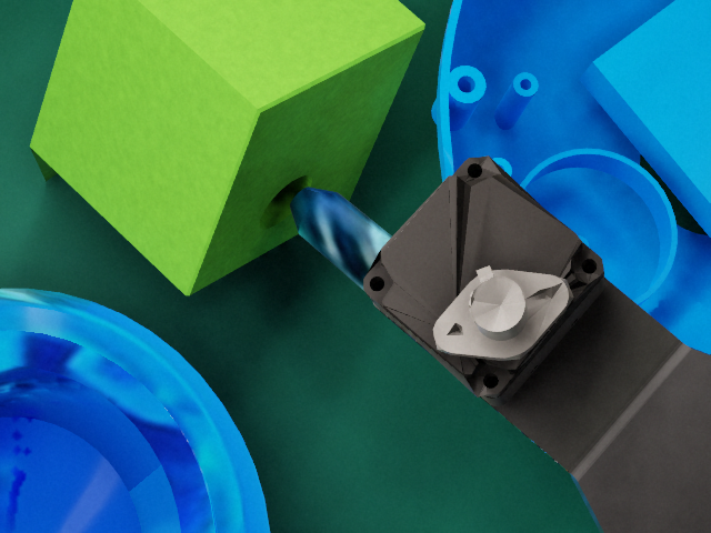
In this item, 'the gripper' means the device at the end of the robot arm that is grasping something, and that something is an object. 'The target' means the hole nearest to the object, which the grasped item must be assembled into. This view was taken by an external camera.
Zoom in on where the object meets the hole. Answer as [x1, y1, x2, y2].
[200, 130, 390, 320]
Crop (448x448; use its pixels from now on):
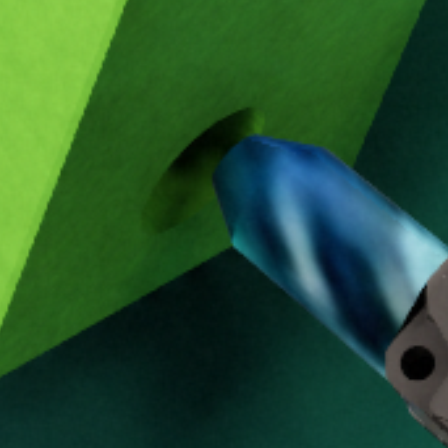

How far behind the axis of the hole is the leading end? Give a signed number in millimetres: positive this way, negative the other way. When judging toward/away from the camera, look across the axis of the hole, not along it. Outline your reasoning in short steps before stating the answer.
Leading end at (235, 159), hole at (202, 170)
Gap along the axis ≈ 2.6 mm
Pushed straight in, it lands at (215, 140)
Its miss has a component of 11.0 px toward the viewer
Scale that way ≈ 3.94 px/mm
Offset = 11.0 / 3.94 = 2.8 mm
=> -2.8

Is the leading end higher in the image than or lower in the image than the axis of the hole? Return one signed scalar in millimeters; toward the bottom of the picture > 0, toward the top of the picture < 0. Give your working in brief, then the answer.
Leading end at (235, 159), hole at (202, 170)
Gap along the axis ≈ 2.6 mm
Pushed straight in, it lands at (215, 140)
Its miss has a component of 30.7 px toward the top of the picture
Scale that way ≈ 11.18 px/mm
Offset = 30.7 / 11.18 = 2.7 mm
=> -2.7

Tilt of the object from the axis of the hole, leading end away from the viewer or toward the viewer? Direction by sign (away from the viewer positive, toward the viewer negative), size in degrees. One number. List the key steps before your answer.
If it were straight, the object would be seen about 70° from end-on
It's seen about 64° from end-on
Its back end leans 70 - 64 = 6° toward the viewer, so its leading end points away from the viewer
=> 6

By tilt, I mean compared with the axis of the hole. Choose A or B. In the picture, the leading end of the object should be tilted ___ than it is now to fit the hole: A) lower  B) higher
B

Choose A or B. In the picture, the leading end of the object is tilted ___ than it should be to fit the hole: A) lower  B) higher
A

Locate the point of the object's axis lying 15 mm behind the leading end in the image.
(352, 258)

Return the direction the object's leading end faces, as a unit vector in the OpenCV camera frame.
[-0.70, -0.59, 0.41]

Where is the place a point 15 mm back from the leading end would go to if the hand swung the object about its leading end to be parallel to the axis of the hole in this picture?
(352, 267)
